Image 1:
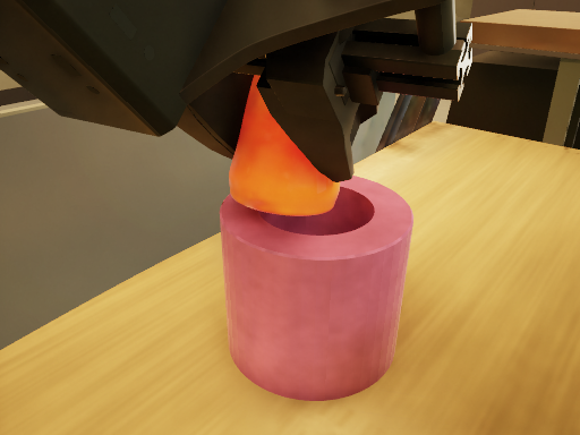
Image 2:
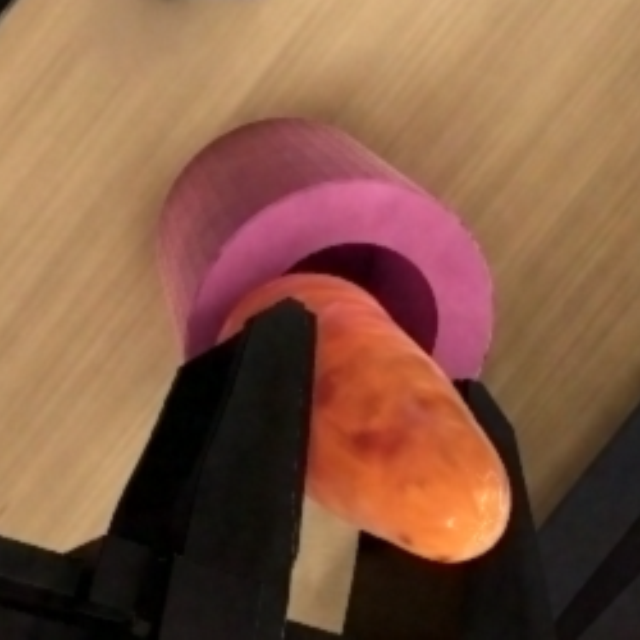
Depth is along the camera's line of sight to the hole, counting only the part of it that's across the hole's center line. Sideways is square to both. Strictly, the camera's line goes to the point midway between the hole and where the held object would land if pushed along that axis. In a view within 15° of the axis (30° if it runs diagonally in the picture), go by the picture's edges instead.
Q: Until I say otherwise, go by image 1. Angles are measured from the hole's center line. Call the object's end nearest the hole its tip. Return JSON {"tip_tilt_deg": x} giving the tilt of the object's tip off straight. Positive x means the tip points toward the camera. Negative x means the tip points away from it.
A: {"tip_tilt_deg": 9.2}
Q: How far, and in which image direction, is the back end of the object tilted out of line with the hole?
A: 6.4° to the right
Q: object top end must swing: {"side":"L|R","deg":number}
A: {"side":"L","deg":6.4}
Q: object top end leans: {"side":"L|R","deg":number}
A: {"side":"R","deg":6.4}
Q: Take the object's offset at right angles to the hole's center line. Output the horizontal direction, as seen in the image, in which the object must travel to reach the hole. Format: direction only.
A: right
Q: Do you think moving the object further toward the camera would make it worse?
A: Yes
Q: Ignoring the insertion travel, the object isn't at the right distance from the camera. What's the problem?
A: It's too close to the camera.
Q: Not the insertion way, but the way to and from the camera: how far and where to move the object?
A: 2.3 mm farther from the camera
